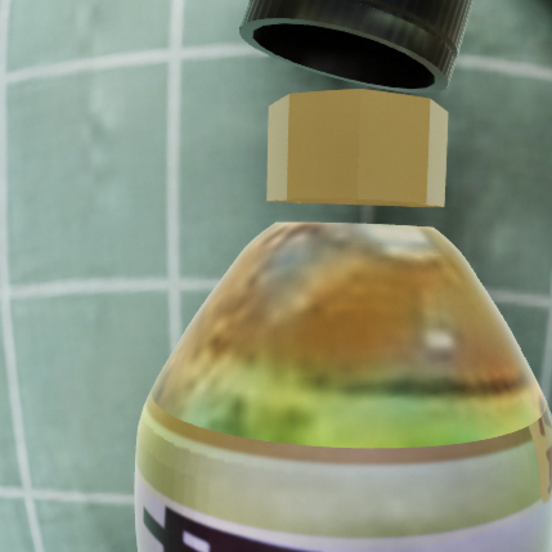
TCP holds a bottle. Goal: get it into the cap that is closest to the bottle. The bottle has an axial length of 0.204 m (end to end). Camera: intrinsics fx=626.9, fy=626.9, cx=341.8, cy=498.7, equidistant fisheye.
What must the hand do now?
Tilt the bottle's tail end 14 degrees to the left, pivoting on its leading end. Move the bottle 4.1 mm to the left. Then guide it straight in.
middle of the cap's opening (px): (343, 57)
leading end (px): (358, 106)
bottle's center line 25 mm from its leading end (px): (353, 273)
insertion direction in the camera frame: [0.27, -0.87, -0.41]
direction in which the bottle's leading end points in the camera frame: [0.03, -0.90, -0.43]
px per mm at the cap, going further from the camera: 1.6
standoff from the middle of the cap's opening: 6.9 mm
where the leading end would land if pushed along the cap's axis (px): (371, 64)
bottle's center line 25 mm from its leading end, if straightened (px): (311, 267)
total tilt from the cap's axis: 14 degrees
